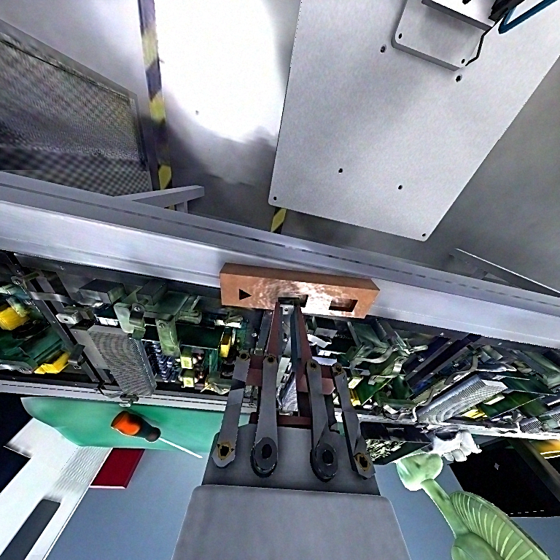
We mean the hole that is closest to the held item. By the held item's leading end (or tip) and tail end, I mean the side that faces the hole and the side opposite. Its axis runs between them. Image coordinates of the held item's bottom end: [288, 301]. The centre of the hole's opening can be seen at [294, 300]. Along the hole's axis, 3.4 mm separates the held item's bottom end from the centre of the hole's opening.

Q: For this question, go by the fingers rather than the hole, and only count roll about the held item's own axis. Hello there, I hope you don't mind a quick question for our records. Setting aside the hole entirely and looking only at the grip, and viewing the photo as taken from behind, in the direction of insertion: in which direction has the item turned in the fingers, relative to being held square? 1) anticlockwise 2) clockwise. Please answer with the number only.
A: 1
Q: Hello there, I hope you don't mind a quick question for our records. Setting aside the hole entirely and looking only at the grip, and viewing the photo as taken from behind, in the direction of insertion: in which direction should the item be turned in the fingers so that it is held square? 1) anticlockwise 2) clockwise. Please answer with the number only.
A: 2
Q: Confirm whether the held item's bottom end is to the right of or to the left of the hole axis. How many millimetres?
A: Left, 6.3 mm
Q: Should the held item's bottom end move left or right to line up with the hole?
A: Right
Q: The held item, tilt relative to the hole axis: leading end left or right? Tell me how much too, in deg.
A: 0 degrees
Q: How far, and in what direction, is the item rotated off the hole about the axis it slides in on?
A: 7 degrees counterclockwise
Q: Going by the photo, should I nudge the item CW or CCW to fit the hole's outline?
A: Nudge it 7° CW.
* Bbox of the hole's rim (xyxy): [280, 292, 308, 307]
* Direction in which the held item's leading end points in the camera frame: [0.01, -0.49, 0.87]
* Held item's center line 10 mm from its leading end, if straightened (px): [289, 308]
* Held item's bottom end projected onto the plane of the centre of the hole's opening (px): [288, 299]
